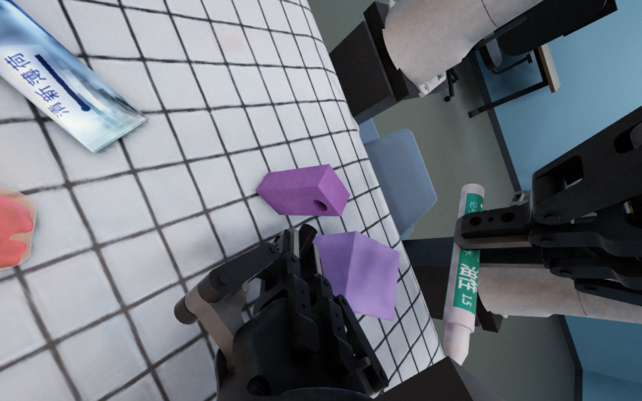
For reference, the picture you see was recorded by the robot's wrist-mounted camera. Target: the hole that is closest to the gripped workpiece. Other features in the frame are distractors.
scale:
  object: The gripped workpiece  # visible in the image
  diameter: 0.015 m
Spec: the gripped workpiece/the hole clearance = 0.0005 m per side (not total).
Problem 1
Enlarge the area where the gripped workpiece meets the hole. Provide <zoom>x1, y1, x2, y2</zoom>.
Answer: <zoom>280, 190, 380, 290</zoom>
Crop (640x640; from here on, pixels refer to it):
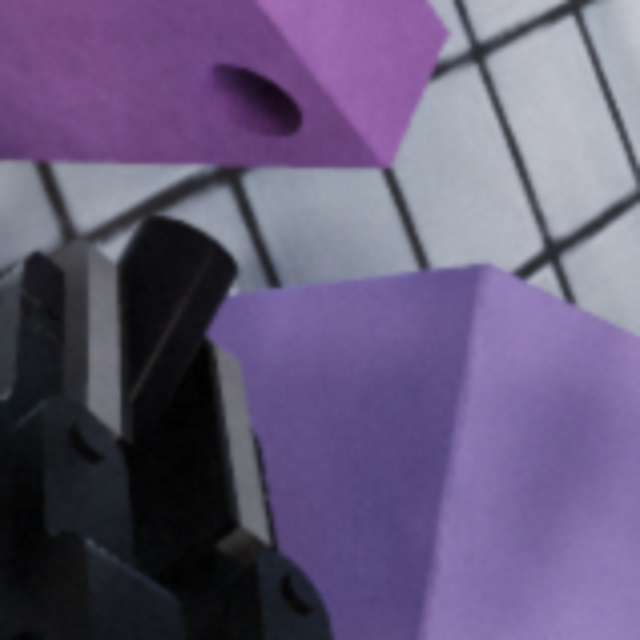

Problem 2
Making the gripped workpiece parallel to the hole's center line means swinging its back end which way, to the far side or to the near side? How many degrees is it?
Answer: near side, 1°

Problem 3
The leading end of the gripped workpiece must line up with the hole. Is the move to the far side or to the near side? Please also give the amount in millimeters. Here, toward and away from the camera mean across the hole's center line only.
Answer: near side, 4.4 mm

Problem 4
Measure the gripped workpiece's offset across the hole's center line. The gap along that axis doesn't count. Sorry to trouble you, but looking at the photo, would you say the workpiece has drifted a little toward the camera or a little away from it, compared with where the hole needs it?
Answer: away

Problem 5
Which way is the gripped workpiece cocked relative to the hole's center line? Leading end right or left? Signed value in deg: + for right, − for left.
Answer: 1

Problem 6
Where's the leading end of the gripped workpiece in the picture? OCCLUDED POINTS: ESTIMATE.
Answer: (187, 247)

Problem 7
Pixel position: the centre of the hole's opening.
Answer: (247, 101)

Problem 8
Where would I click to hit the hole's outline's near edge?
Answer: (260, 75)

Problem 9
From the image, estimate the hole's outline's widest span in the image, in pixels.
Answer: 117 px

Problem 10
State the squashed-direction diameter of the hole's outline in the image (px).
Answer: 56 px

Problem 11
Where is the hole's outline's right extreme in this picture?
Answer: (300, 127)

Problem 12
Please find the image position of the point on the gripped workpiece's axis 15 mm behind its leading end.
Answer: (136, 343)

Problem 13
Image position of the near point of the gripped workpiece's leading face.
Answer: (198, 226)

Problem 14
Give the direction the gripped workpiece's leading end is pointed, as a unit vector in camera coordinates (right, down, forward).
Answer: [0.41, -0.77, 0.49]

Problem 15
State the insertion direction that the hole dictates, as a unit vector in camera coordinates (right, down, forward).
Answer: [0.39, -0.77, 0.50]

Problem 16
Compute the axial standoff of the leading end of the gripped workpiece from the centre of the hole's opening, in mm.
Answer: 21.3 mm

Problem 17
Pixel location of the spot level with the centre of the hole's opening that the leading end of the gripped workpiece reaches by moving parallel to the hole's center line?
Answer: (251, 120)

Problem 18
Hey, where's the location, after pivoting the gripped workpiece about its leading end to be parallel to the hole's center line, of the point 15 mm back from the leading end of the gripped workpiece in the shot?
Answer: (139, 344)

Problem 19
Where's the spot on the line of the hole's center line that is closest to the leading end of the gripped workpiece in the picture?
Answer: (182, 229)
